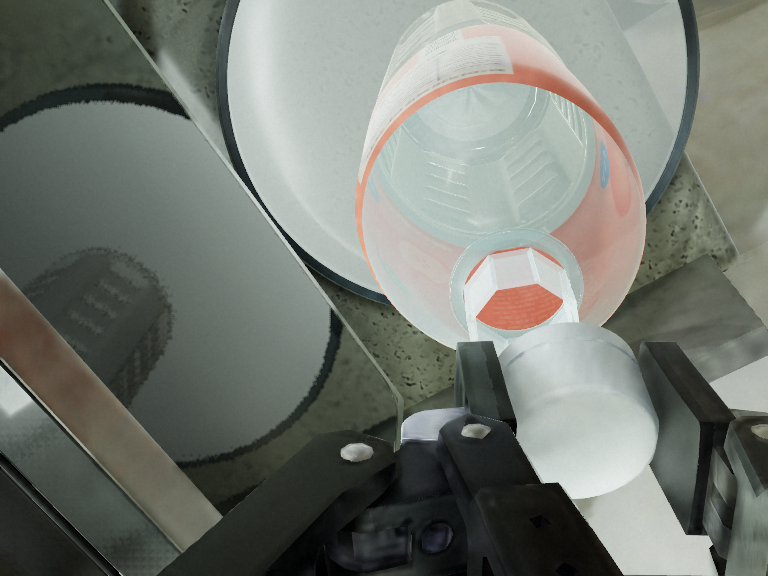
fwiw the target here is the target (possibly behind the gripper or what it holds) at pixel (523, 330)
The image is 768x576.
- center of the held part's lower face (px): (562, 380)
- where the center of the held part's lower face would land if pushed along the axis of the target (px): (556, 356)
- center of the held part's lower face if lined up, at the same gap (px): (528, 353)
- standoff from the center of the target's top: 1.0 cm
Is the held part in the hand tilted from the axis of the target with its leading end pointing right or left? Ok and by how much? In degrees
0 degrees
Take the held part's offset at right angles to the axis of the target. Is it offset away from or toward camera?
Away
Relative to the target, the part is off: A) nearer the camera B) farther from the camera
B
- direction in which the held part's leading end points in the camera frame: [0.01, -0.56, 0.83]
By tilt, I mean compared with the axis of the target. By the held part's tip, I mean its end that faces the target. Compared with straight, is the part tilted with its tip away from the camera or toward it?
It's tilted with its tip toward the camera.
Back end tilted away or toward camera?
away
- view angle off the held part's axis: 42 degrees
